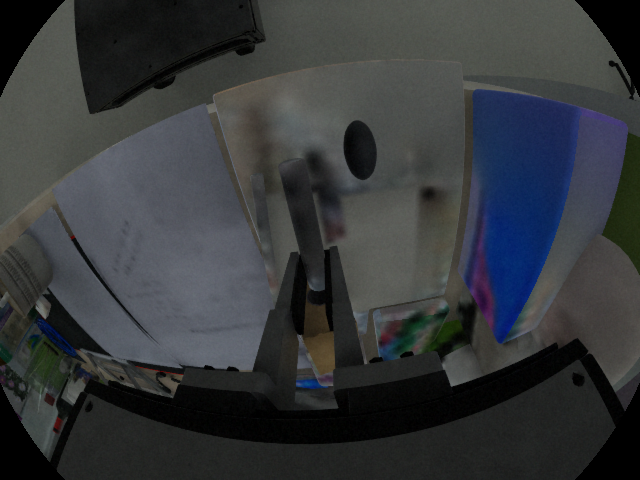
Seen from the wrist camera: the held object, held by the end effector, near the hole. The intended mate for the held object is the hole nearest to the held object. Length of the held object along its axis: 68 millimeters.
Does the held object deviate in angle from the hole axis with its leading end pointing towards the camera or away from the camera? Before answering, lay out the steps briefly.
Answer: If it were straight, the held object would be seen about 46° from end-on
It's seen about 50° from end-on
Its back end leans 50 - 46 = 4° away from the camera, so its leading end points towards the camera
Answer: Towards

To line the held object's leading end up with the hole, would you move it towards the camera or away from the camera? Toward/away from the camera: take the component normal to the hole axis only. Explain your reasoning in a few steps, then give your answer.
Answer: Leading end at (319, 284), hole at (320, 294)
Gap along the axis ≈ 18.2 mm
Pushed straight in, it lands at (325, 306)
Its miss has a component of 12.3 px towards the camera
Scale that way ≈ 1.19 px/mm
Offset = 12.3 / 1.19 = 10.3 mm
Answer: Away

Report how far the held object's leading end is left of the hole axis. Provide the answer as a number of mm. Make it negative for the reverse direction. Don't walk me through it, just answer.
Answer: -1.2
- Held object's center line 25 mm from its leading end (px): (310, 246)
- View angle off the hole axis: 44°
